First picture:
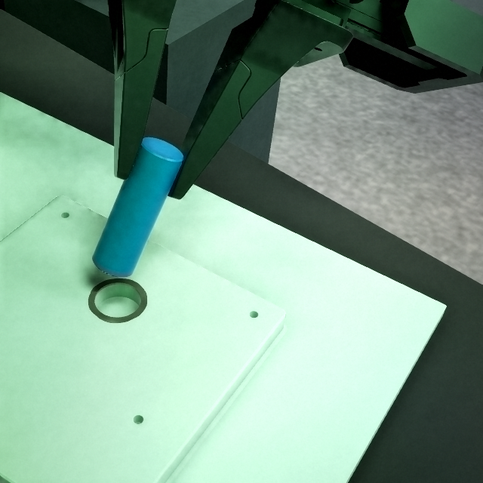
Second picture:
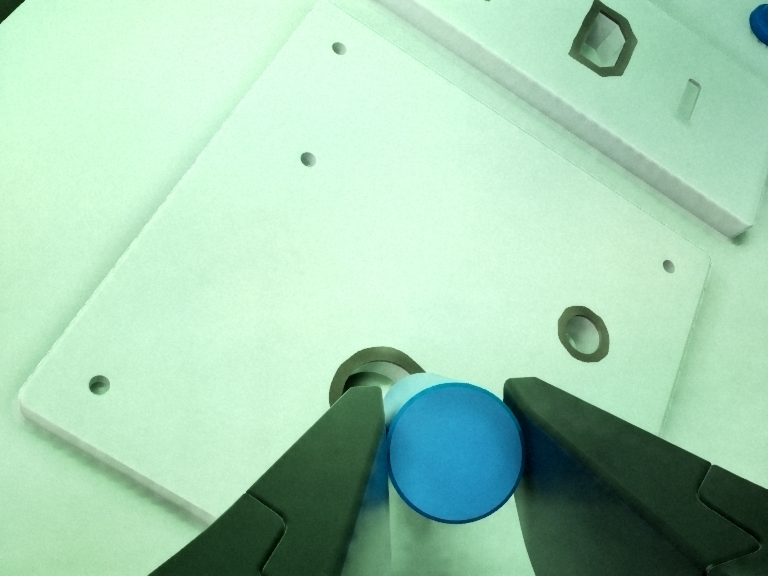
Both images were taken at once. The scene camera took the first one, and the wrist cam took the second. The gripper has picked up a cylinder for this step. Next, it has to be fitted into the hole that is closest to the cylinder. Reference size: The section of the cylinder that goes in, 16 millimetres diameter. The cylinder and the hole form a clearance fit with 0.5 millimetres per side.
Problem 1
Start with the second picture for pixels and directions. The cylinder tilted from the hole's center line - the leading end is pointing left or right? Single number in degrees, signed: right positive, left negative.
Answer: 17.8

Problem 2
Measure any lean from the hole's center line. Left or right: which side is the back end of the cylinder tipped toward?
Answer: Left

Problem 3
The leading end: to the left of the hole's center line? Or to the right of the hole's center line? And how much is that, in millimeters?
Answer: Right, 2.9 mm

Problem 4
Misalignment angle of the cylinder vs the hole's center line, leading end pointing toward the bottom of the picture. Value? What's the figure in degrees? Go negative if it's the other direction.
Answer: -18.0

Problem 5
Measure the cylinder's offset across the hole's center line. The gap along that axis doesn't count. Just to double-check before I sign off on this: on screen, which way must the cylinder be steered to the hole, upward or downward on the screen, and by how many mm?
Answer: Upward, 5.5 mm

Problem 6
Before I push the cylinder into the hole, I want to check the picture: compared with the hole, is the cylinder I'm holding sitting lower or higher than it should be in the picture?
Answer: lower
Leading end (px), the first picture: [112, 265]
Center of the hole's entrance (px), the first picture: [118, 299]
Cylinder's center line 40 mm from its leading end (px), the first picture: [152, 172]
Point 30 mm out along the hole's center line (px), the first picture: [116, 242]
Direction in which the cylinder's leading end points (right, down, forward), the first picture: [-0.41, 0.82, 0.40]
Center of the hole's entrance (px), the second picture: [385, 404]
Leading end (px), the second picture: [425, 419]
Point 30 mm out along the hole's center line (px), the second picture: [450, 357]
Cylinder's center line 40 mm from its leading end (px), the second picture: [447, 442]
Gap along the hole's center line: 12.3 mm
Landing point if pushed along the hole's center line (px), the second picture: [399, 434]
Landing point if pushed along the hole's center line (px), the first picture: [113, 287]
